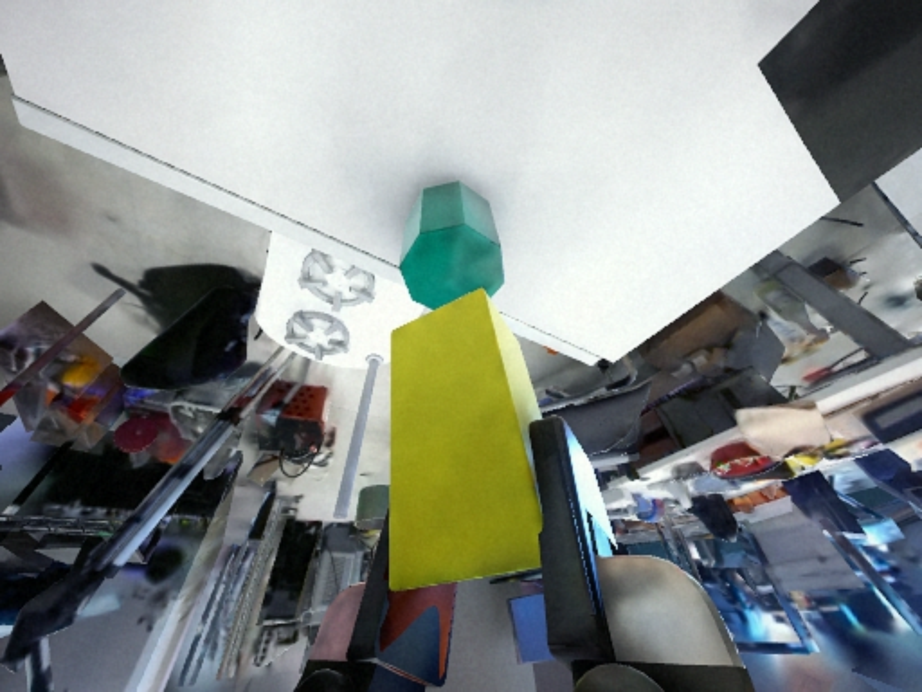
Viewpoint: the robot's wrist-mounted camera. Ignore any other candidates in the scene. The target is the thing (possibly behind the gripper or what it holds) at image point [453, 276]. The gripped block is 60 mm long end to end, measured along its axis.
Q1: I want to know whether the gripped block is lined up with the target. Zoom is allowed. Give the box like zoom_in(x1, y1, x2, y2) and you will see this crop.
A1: zoom_in(100, 40, 670, 610)
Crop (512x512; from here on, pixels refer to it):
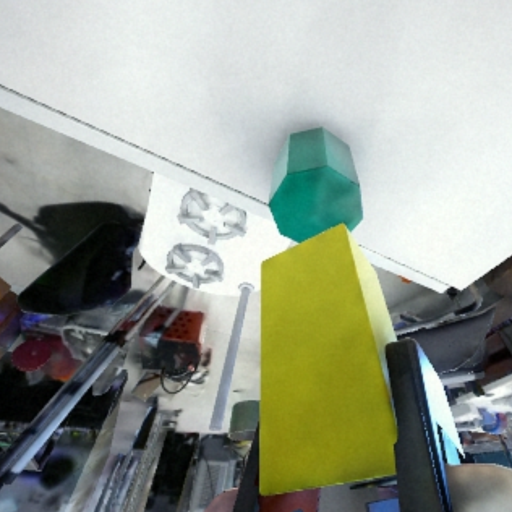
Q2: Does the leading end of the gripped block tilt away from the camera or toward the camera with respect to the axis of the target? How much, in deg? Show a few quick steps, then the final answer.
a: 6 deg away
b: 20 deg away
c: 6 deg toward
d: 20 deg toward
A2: Leading end at (322, 266)
50 mm back along its center line: (348, 429)
If it were straight, that would be at (332, 427)
The difference has a component of 5.8 px away from the camera
At about 1.19 px/mm, that's 5.8 / 1.19 = 4.9 mm
Its back end leans asin(4.9 / 50) = 6° that way, so its leading end points toward the camera
Answer: c
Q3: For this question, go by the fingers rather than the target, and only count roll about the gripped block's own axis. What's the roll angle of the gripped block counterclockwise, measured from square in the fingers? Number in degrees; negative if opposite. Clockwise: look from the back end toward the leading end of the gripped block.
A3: -5
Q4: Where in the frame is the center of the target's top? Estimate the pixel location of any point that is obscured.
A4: (317, 212)
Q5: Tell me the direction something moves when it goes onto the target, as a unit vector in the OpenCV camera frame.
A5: [-0.05, -0.73, 0.68]
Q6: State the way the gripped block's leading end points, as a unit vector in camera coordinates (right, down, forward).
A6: [-0.13, -0.79, 0.60]
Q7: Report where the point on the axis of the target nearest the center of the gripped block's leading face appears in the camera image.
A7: (320, 263)
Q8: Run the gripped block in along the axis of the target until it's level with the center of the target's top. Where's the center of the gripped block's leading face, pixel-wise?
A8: (318, 216)
